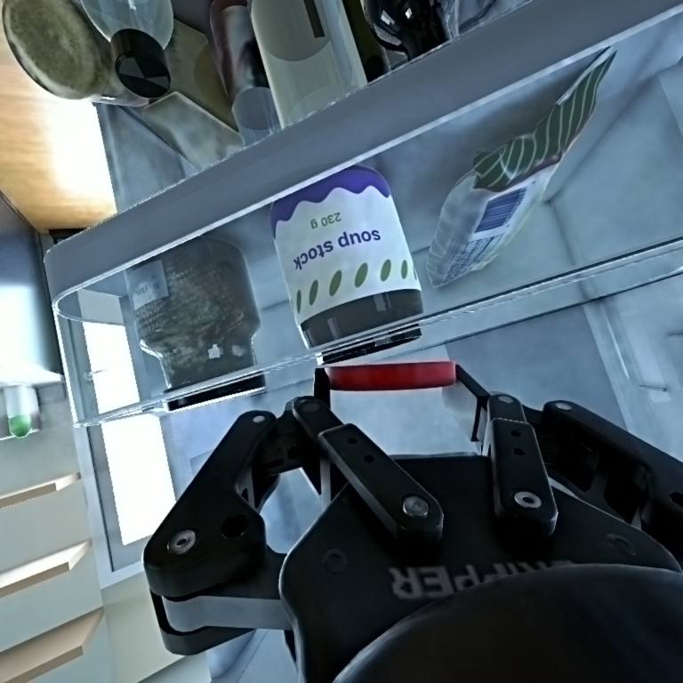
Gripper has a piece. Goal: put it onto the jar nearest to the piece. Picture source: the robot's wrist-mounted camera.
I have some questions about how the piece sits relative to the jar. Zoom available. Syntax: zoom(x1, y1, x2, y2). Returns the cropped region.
zoom(290, 240, 500, 450)
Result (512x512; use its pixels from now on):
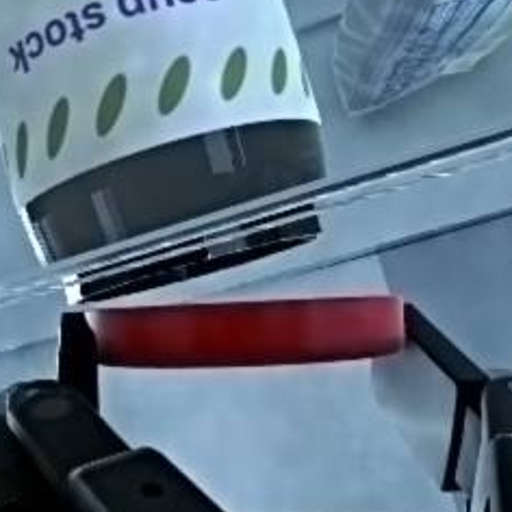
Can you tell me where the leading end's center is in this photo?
(238, 302)
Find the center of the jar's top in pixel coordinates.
(196, 271)
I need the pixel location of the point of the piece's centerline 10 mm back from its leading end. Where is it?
(241, 351)
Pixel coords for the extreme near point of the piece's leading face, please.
(242, 301)
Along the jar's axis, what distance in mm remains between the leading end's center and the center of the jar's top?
8.9 mm
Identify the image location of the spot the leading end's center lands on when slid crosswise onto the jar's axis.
(207, 311)
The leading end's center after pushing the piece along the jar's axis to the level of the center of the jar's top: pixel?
(227, 261)
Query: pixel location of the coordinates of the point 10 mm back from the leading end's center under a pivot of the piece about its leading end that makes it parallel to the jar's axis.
(251, 349)
